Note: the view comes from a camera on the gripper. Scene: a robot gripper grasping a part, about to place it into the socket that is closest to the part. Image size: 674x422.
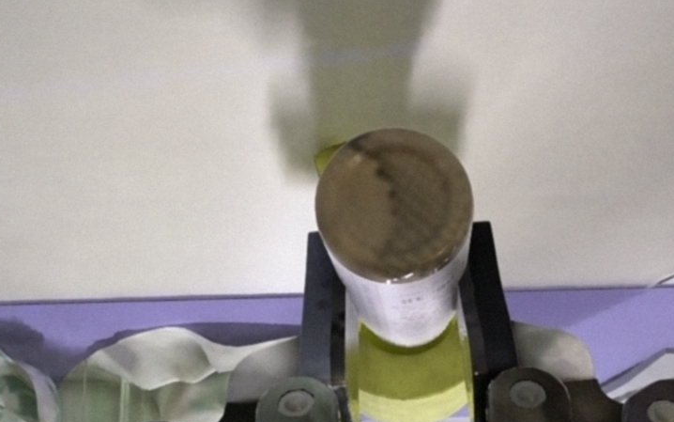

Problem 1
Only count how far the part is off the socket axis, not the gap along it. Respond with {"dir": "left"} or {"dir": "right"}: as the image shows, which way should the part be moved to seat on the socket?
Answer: {"dir": "left"}
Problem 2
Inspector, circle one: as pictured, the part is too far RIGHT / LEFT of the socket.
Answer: Right
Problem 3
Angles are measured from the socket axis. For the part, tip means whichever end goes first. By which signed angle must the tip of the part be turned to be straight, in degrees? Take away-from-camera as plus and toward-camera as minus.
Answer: -5°
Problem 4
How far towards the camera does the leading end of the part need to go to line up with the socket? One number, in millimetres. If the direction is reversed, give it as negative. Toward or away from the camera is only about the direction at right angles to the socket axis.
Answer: -0.3
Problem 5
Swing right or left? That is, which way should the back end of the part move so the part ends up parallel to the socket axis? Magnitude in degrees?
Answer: Right, 1°
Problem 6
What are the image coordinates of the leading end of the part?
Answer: (407, 301)
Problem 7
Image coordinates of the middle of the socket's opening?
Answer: (404, 301)
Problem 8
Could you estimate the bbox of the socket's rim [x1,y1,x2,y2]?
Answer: [350, 250, 459, 355]
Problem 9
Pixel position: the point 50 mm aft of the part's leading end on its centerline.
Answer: (400, 242)
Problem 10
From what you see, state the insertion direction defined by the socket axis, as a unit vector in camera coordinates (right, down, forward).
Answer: [0.07, 0.36, 0.93]
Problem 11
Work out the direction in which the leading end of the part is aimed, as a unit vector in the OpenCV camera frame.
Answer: [0.08, 0.28, 0.96]
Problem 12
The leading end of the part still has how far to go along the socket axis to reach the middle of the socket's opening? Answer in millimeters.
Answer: 1.2 mm
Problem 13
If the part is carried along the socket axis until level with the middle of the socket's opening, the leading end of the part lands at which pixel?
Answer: (407, 302)
